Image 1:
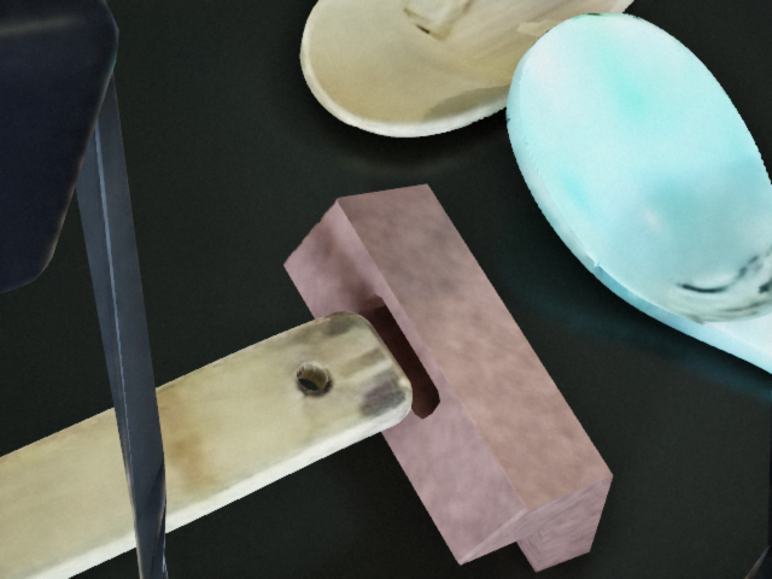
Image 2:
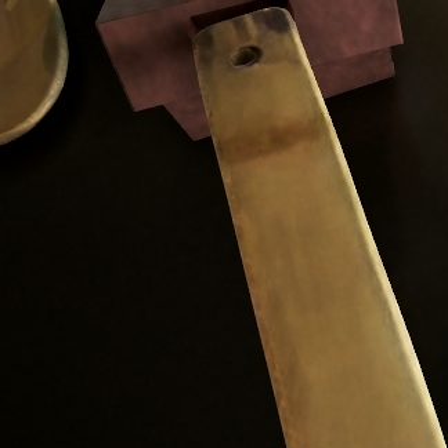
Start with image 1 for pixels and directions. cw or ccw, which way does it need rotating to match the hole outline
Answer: cw

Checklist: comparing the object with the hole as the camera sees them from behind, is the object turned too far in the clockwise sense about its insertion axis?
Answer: No

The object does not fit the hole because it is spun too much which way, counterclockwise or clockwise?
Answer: counterclockwise

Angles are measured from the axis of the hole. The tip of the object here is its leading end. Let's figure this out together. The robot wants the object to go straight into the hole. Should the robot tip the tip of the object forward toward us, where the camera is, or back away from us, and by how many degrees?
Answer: Back away from us, 17 degrees.

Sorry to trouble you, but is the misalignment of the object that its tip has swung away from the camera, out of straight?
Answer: No

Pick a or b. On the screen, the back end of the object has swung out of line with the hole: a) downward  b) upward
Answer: a

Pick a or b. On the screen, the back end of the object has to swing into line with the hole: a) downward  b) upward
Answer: b
